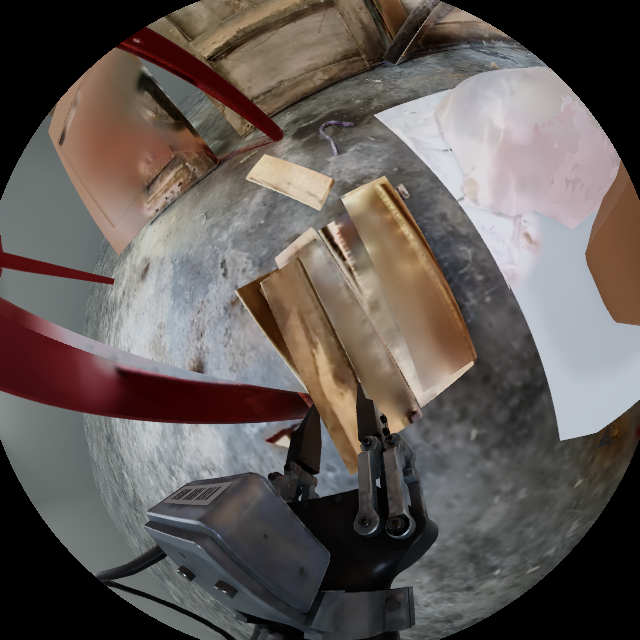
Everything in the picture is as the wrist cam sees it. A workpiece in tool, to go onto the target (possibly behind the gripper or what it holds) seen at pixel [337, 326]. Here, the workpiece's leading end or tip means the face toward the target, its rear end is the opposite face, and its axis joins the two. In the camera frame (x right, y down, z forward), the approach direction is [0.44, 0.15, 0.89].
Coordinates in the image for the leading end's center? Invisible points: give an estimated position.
(326, 363)
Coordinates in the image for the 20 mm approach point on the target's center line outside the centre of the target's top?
(327, 323)
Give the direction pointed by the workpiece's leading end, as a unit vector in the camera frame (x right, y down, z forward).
[0.38, 0.12, 0.92]
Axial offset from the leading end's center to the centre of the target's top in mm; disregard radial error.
10.1 mm
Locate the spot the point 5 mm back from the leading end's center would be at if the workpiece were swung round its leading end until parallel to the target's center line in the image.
(323, 363)
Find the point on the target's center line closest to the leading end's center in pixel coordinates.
(332, 324)
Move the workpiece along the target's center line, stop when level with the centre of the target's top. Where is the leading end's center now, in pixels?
(331, 362)
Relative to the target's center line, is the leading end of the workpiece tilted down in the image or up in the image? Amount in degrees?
1° up
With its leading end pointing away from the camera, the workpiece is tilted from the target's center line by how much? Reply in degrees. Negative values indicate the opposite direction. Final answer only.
+4
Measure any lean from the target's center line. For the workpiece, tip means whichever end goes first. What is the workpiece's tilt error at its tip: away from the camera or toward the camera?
The tip is off by 4° away from the camera.
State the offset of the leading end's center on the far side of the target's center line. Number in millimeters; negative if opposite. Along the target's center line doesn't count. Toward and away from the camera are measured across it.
+0.8
